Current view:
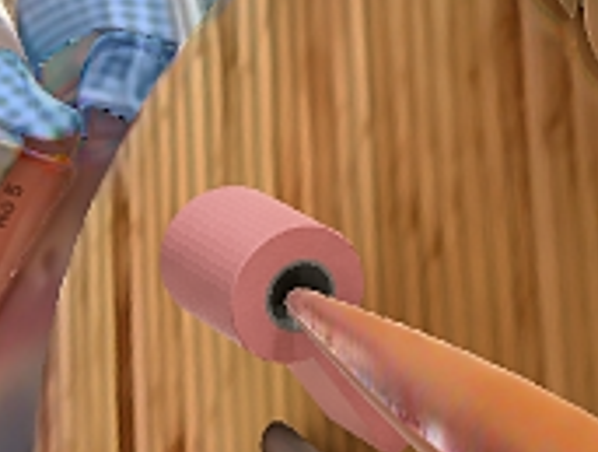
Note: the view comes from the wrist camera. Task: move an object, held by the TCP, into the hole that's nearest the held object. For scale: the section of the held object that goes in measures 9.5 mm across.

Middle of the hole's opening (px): (301, 296)
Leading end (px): (294, 298)
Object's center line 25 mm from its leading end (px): (353, 338)
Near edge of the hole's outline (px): (275, 281)
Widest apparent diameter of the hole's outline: 68 px
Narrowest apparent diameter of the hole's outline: 57 px
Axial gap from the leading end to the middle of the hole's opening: 3.1 mm
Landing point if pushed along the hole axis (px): (286, 294)

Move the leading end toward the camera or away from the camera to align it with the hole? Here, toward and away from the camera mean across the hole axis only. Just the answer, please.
Away

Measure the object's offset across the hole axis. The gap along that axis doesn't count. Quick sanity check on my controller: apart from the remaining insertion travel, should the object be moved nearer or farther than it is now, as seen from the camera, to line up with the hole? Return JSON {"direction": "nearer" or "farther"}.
{"direction": "farther"}

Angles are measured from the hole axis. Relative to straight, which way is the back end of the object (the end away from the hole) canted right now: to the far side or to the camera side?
Camera side

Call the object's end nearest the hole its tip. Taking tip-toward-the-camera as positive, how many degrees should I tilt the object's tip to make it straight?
6.1 degrees
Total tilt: 6.6 degrees
